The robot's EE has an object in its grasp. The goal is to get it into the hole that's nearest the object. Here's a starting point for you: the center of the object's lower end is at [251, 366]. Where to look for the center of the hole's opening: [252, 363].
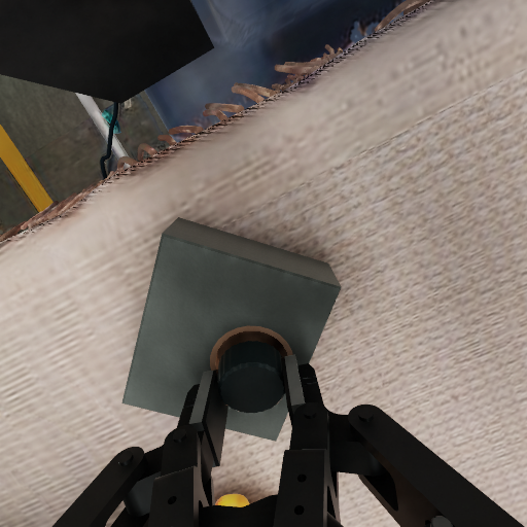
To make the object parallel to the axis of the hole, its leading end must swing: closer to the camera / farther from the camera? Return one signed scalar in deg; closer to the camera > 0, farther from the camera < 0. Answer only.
-8
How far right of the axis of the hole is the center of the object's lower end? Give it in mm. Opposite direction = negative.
-0.1
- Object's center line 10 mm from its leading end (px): [252, 382]
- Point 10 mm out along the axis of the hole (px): [251, 375]
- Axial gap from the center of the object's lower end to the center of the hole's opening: 3.3 mm
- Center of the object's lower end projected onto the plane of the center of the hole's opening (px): [251, 362]
